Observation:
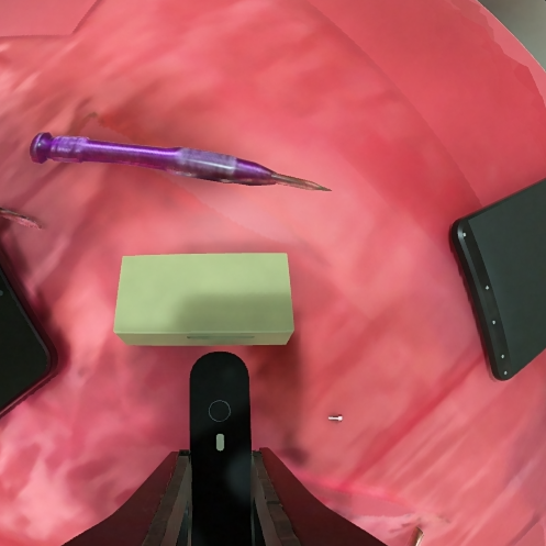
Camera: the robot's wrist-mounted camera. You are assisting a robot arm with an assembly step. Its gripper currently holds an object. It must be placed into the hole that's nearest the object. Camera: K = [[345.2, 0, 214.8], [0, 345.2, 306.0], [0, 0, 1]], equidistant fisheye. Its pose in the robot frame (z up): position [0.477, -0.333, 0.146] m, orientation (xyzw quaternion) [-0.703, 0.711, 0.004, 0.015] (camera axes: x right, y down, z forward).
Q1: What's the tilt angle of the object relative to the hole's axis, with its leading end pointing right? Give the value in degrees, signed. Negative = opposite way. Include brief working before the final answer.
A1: Leading end at (218, 351)
50 mm back along its center line: (221, 521)
If it were straight, that would be at (218, 521)
The difference has a component of 3.1 px right
At about 3.6 px/mm, that's 3.1 / 3.6 = 0.9 mm
Its rear end leans asin(0.9 / 50) = 1° that way, so its leading end points left
Answer: -1

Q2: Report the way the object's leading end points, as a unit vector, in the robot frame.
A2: [0.93, 0.02, -0.36]

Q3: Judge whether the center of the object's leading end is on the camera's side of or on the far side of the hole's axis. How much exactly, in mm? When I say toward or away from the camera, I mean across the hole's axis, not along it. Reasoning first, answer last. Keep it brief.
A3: Leading end at (218, 351), hole at (220, 337)
Gap along the axis ≈ 2.3 mm
Pushed straight in, it lands at (218, 344)
Its miss has a component of 6.8 px away from the camera
Scale that way ≈ 0.99 px/mm
Offset = 6.8 / 0.99 = 6.9 mm
Answer: Far side, 6.9 mm

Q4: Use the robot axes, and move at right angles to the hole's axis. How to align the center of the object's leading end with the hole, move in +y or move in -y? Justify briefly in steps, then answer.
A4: Move right ≈ 0.6 mm, along [-0.01, -1.00, -0.02]
Move away from the camera ≈ -6.8 mm, along [-0.37, 0.02, -0.93]
y: 0.6 × -1.0 + -6.8 × 0.02 = -0.7 mm
Answer: -y

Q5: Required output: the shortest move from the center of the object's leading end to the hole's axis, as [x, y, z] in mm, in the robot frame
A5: [2.5, -0.7, 6.4]
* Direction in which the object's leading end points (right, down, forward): [-0.02, -0.93, 0.37]
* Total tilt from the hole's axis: 1°
